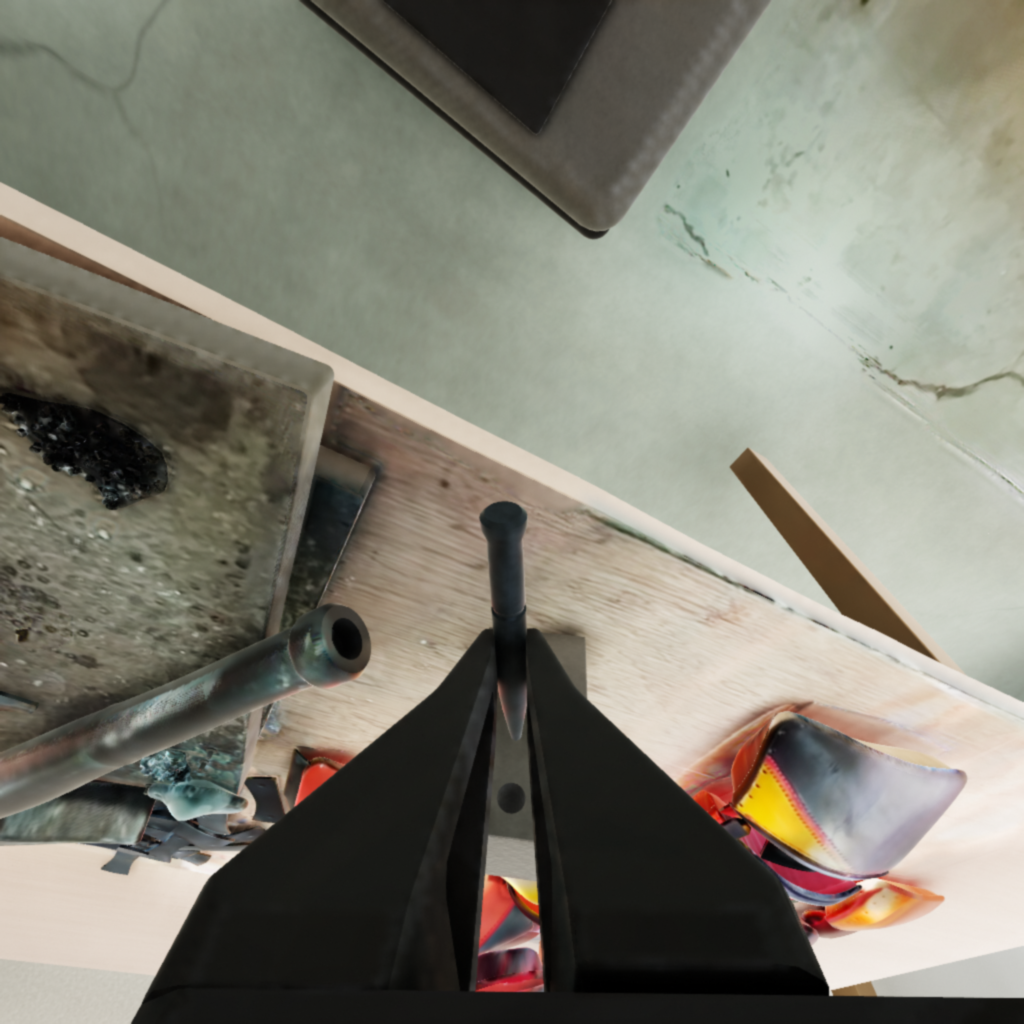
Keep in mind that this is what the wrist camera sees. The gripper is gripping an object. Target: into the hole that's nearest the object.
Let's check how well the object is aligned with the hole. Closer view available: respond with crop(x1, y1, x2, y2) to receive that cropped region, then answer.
crop(420, 600, 630, 810)
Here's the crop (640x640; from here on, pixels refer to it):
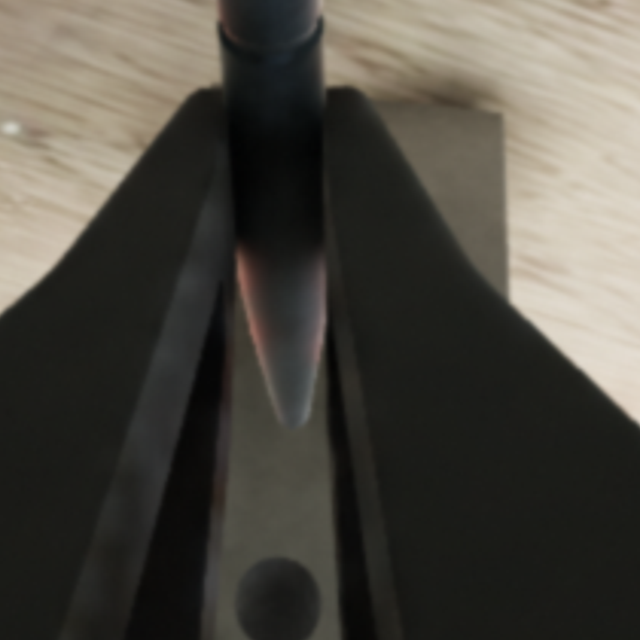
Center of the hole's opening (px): (278, 602)
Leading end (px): (292, 412)
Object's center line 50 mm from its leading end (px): (272, 44)
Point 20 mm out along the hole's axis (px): (285, 506)
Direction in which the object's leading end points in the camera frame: [0.03, 0.82, 0.58]
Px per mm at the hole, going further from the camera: 10.4
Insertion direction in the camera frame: [-0.03, 0.82, 0.58]
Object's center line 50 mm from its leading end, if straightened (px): (319, 45)
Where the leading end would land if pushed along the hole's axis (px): (281, 562)
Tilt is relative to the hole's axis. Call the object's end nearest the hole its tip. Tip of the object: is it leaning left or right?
Right.
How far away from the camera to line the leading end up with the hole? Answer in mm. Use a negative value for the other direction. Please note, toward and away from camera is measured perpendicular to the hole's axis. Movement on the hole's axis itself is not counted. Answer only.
-4
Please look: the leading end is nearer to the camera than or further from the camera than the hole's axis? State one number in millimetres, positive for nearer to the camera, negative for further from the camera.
-4
